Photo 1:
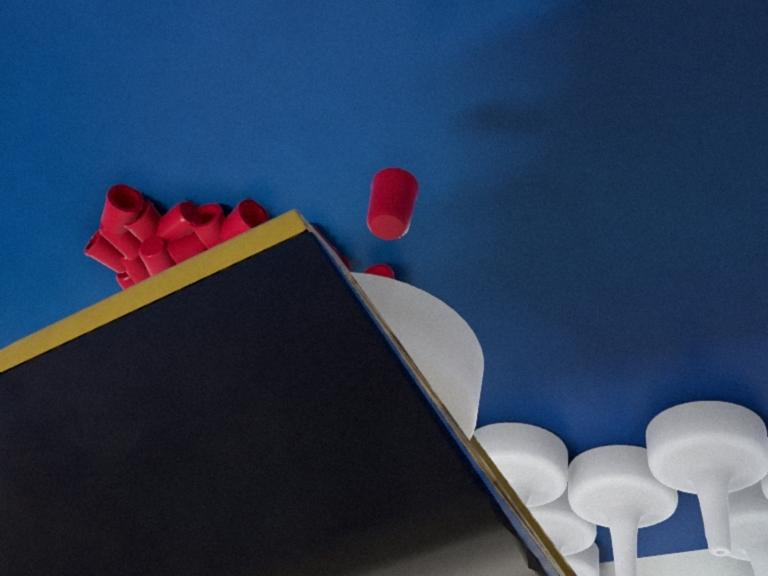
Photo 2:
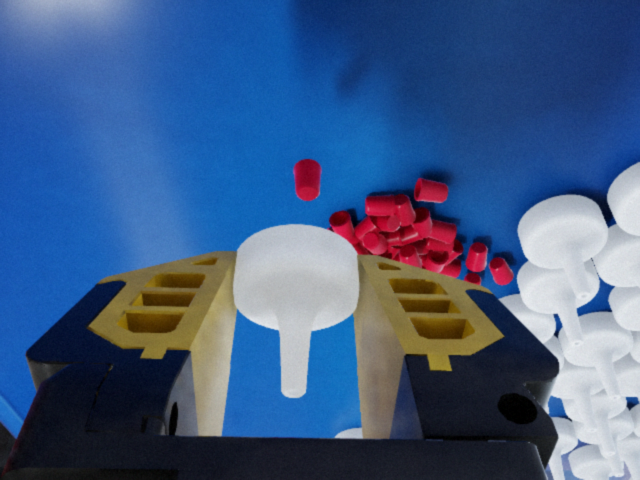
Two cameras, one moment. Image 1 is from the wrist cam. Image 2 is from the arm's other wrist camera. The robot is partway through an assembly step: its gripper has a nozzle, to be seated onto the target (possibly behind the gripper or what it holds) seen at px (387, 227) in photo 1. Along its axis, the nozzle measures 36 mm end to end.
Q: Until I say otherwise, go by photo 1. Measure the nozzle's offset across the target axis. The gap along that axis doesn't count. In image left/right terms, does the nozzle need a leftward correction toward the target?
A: Yes
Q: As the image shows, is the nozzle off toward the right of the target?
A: Yes
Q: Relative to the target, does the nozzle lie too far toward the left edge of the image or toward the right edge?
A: It lies too far toward the right edge.
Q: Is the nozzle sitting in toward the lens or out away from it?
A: in
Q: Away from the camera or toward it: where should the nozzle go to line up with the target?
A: Away from it
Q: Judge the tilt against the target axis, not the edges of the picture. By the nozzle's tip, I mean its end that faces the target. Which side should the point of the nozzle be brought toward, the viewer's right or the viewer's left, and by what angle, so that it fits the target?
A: The viewer's left, 3°
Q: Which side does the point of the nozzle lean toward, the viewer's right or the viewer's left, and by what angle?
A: The viewer's right, 3°
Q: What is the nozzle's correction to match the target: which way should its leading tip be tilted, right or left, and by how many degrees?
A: Left, 3 degrees
